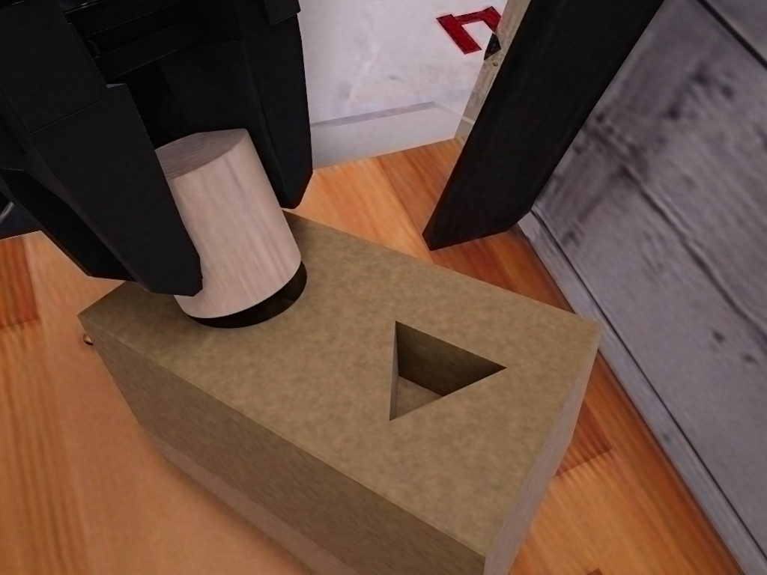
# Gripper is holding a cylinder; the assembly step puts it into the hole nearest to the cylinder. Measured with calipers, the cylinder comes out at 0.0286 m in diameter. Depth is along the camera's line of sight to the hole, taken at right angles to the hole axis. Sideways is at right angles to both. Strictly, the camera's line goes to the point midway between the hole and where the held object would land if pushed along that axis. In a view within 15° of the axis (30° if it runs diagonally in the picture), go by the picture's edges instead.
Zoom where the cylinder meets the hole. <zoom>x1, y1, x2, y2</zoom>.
<zoom>30, 80, 360, 410</zoom>
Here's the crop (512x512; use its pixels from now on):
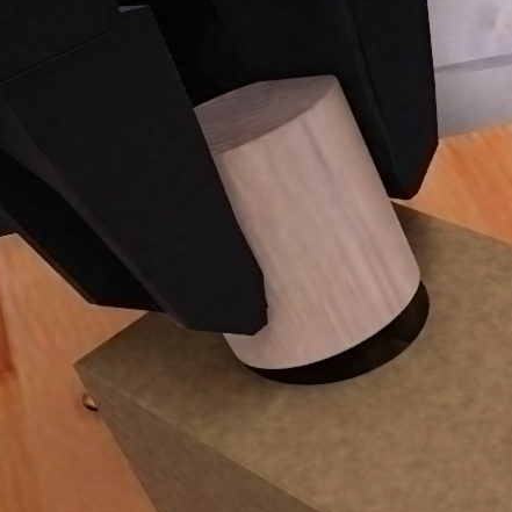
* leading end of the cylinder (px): [328, 308]
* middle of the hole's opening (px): [331, 314]
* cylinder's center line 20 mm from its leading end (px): [266, 186]
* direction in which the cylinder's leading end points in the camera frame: [0.28, 0.80, 0.53]
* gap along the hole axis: 3.7 mm
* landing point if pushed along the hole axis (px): [333, 327]

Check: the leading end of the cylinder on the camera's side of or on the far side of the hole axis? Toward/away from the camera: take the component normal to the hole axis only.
camera's side

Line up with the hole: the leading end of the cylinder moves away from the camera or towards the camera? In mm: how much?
2.9 mm away

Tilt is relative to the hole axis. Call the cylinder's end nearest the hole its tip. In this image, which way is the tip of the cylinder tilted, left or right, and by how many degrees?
Right, 10 degrees

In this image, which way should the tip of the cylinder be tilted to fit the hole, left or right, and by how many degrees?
Left, 10 degrees

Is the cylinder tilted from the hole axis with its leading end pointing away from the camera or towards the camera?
towards

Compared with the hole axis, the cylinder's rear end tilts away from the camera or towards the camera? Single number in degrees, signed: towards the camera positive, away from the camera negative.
-12
